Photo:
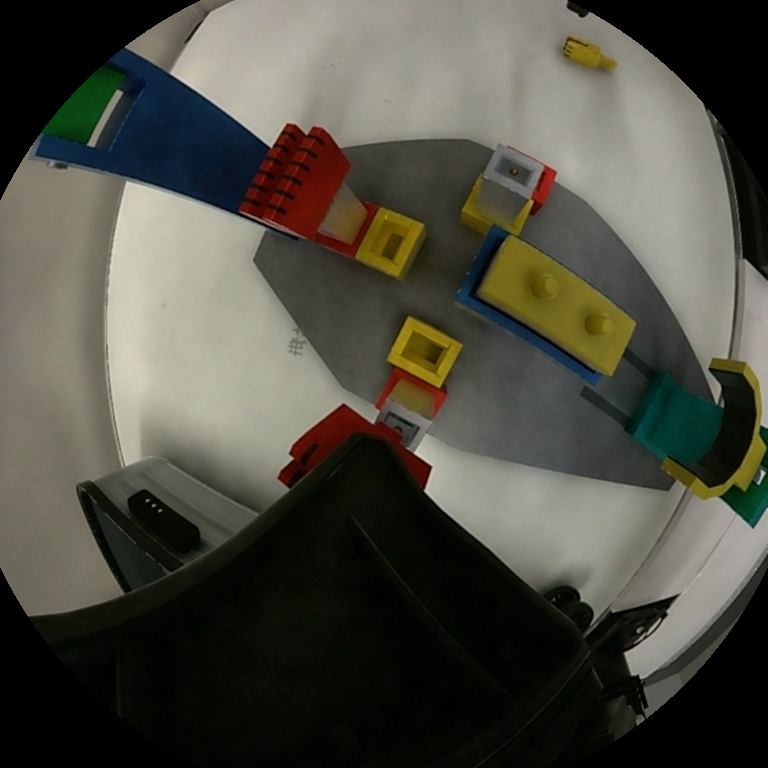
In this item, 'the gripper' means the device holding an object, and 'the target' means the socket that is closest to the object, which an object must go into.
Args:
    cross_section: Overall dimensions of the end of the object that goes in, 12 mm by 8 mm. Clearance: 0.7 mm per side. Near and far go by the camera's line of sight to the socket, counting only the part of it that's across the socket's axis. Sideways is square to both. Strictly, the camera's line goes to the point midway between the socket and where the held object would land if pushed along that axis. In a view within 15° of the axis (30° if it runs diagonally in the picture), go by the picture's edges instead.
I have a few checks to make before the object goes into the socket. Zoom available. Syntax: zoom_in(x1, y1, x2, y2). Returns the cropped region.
zoom_in(350, 390, 450, 490)
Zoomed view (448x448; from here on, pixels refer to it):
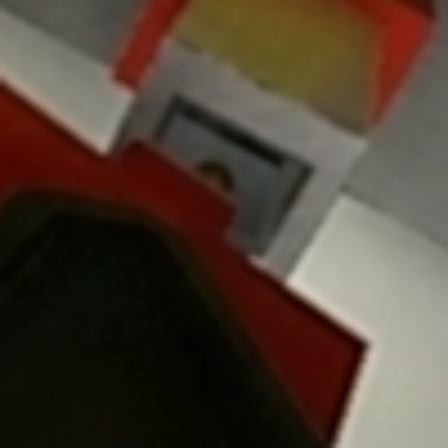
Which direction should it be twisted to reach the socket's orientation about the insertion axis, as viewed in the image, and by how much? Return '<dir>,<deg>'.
counterclockwise,6
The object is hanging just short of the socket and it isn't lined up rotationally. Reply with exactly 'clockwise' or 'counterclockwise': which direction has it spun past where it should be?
clockwise
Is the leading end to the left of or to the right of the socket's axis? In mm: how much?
3.2 mm left
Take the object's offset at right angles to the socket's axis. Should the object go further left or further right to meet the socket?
right
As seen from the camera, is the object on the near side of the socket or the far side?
far
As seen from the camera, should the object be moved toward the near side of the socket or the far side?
near
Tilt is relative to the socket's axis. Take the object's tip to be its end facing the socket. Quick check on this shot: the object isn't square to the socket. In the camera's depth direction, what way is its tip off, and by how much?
Toward the camera, 7°
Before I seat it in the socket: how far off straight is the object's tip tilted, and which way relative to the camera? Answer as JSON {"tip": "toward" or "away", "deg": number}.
{"tip": "toward", "deg": 7}
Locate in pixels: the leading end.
(180, 182)
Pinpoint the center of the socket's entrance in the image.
(219, 177)
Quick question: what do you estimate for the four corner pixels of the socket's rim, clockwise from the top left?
(177, 98), (310, 169), (259, 254), (130, 185)
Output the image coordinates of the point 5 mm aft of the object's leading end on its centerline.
(164, 205)
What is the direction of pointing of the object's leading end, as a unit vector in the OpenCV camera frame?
[0.31, -0.28, 0.91]
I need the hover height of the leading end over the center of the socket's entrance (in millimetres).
1.3
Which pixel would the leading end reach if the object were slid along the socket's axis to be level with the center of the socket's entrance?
(183, 177)
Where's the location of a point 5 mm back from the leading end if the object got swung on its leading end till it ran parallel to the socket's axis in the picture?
(171, 202)
